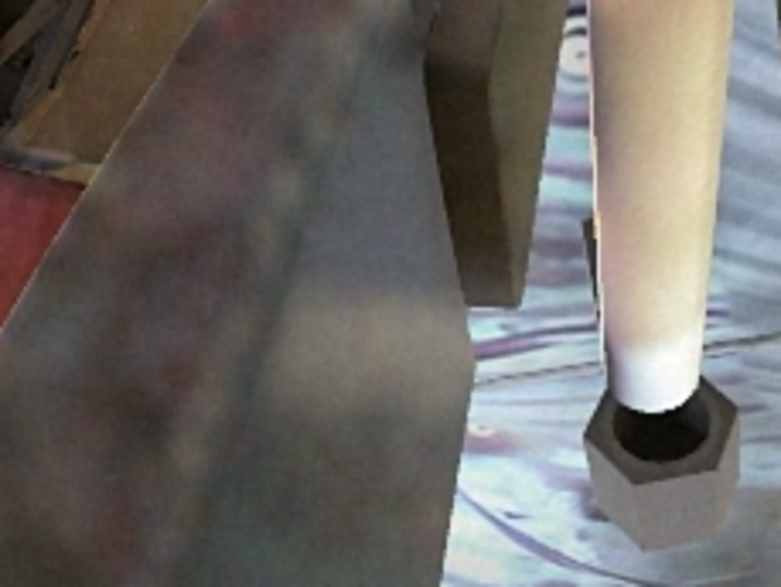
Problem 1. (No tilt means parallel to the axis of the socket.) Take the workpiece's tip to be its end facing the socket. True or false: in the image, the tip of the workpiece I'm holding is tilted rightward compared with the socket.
False
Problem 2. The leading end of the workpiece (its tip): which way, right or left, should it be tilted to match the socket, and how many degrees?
Right, 3°
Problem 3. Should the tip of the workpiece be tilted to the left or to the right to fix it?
The tip should be tilted to the right.
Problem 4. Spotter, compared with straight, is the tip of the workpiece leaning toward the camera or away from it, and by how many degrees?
Away from the camera, 6°
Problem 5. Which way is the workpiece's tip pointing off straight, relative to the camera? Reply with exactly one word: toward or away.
away
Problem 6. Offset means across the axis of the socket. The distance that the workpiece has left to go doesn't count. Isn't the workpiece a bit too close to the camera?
No
